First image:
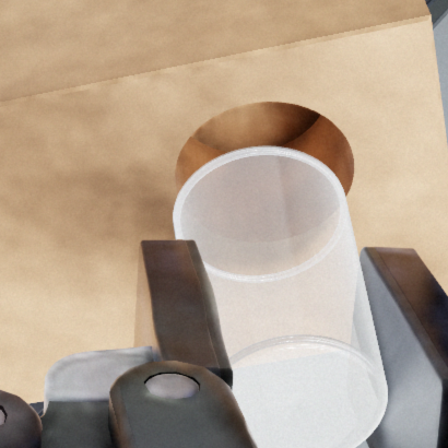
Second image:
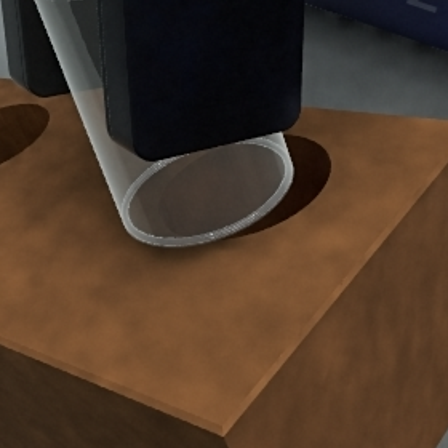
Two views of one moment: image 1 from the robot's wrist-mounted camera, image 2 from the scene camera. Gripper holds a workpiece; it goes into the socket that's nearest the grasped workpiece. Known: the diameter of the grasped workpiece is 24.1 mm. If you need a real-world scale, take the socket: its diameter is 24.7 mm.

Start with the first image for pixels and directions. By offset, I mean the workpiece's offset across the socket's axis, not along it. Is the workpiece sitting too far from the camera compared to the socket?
Yes

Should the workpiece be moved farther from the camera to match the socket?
No

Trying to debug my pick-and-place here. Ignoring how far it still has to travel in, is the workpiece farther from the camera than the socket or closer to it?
Farther

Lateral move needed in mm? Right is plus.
1.6 mm
